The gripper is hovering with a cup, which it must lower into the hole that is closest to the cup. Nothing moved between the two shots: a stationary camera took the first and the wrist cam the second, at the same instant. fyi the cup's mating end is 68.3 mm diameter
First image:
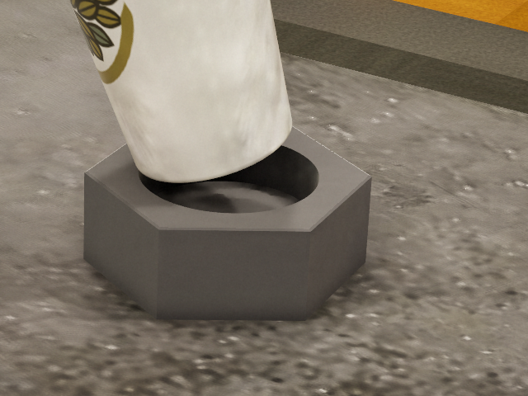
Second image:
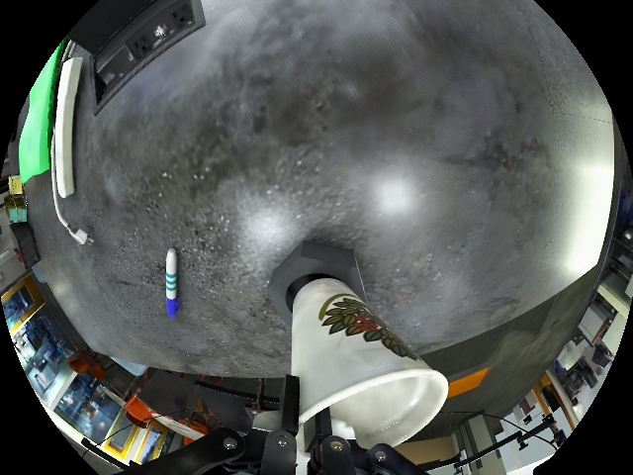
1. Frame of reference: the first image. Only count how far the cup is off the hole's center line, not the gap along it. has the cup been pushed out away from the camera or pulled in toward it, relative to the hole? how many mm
pushed out away from the camera, 2.6 mm
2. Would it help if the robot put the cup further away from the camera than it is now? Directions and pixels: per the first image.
No
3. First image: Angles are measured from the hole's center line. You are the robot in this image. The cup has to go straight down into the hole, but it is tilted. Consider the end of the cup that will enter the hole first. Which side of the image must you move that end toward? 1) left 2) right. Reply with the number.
1
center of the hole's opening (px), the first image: (228, 173)
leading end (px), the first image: (215, 146)
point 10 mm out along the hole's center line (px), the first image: (229, 150)
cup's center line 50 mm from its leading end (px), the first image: (182, 34)
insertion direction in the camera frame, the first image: [-0.04, 0.90, 0.43]
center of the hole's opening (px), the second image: (318, 301)
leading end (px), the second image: (323, 305)
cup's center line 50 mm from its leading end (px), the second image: (334, 333)
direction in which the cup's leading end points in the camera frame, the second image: [-0.16, -0.20, 0.97]
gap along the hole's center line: 10.6 mm
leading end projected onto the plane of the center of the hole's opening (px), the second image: (324, 299)
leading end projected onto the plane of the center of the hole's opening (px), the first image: (214, 169)
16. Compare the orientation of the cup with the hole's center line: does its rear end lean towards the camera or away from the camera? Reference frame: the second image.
towards
